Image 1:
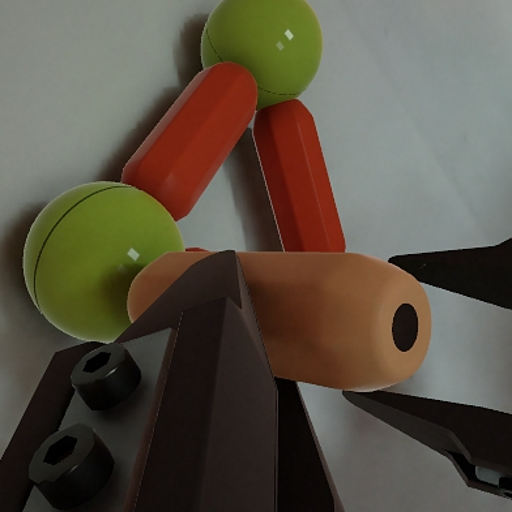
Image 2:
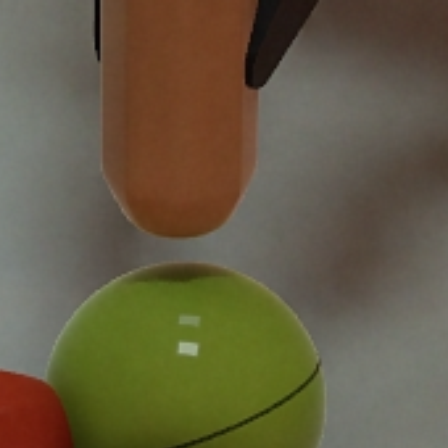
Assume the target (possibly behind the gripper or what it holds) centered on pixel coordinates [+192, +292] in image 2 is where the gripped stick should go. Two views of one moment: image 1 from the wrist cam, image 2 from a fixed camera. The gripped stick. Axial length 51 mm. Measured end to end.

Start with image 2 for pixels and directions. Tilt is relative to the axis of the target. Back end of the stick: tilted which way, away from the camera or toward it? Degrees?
Away from the camera, 6°

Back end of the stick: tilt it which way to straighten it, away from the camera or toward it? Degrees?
Toward the camera, 6°

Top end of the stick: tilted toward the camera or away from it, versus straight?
Away

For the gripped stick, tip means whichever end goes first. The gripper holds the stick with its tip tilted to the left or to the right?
The tip is tilted to the right.

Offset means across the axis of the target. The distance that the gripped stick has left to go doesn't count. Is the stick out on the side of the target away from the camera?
Yes

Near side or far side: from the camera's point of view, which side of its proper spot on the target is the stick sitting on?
Far side

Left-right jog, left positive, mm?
-2.3 mm

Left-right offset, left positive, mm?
2.3 mm

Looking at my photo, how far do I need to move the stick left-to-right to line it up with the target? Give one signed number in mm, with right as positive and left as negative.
+2.3 mm
